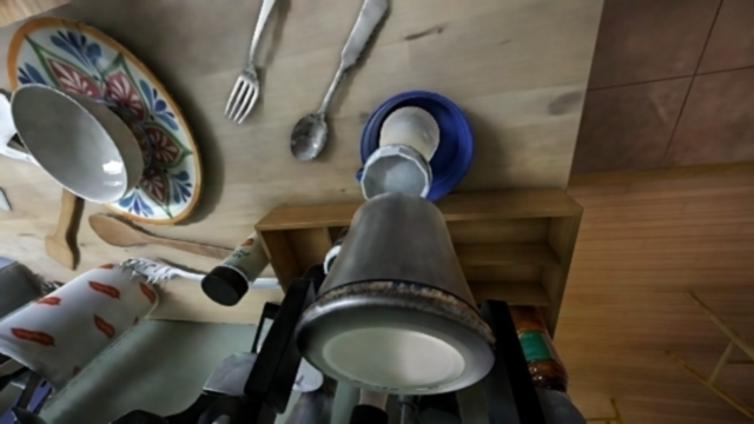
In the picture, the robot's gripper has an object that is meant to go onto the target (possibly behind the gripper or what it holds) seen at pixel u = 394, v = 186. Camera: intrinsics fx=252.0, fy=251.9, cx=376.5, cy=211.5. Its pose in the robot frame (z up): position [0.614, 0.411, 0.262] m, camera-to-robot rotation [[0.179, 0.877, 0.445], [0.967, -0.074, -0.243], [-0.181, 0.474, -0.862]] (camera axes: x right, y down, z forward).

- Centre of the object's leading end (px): (398, 230)
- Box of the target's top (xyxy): [360, 151, 428, 215]
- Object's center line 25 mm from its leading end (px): (396, 268)
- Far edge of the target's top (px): (387, 214)
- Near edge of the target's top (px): (402, 152)
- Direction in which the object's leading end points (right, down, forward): [0.10, -0.61, 0.79]
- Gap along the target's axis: 39.7 mm
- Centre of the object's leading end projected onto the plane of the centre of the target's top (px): (404, 197)
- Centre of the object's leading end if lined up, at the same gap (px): (384, 216)
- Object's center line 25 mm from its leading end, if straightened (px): (391, 261)
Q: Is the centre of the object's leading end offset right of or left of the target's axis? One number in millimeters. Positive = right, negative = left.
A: 8.5
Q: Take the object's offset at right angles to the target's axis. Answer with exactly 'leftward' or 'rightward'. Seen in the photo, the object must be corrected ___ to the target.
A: leftward
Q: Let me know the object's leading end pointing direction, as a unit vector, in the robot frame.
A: [-0.17, -0.05, -0.98]
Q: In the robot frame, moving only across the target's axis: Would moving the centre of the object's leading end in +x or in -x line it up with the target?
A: -x
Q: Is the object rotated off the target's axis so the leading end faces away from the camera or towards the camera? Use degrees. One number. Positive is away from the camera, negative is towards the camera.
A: -8
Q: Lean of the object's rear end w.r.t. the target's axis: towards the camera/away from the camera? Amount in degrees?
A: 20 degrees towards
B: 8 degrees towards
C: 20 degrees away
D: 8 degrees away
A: D
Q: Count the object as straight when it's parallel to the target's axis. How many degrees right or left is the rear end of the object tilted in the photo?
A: 6° right.
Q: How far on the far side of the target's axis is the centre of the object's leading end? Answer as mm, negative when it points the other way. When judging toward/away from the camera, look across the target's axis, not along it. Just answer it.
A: 6.3
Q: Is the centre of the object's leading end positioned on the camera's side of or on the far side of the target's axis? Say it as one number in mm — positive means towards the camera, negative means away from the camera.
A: -6.3
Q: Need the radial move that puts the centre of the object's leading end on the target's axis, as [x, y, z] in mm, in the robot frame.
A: [-8.9, -5.7, 0.0]
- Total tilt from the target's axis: 10 degrees
